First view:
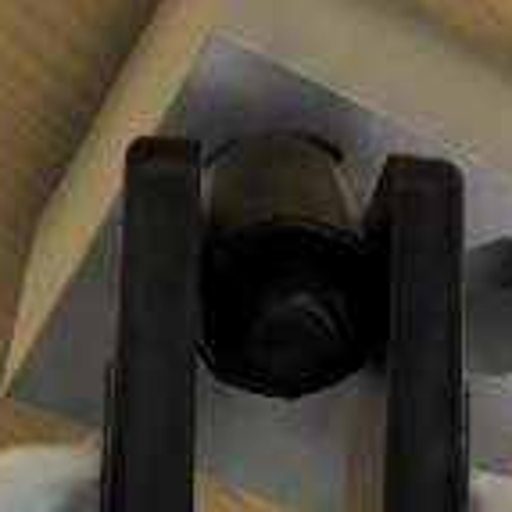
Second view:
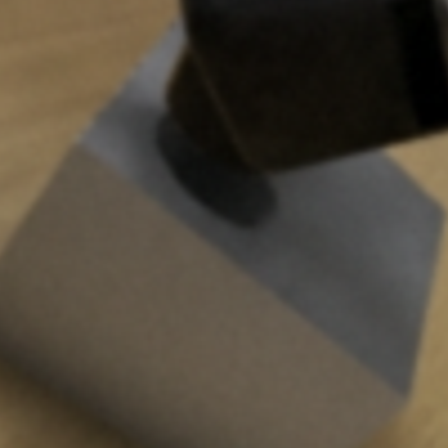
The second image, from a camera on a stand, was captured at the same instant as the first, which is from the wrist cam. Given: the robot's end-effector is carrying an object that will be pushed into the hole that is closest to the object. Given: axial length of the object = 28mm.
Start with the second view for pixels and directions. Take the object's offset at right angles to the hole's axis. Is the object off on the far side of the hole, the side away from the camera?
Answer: No
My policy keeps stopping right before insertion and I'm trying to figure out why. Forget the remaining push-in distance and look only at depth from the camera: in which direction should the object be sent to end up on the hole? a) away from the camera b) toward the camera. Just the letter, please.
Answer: a
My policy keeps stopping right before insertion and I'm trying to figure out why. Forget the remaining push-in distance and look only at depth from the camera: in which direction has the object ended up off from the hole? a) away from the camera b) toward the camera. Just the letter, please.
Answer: b
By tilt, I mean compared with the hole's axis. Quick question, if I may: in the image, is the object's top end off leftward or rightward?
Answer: It is off 5.4° leftward.
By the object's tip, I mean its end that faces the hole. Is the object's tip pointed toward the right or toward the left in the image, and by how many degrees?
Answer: Toward the right, 5.4°
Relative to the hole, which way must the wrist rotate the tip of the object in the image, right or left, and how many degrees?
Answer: Left, 5.4 degrees
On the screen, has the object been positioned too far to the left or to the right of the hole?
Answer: It has been positioned too far to the left.
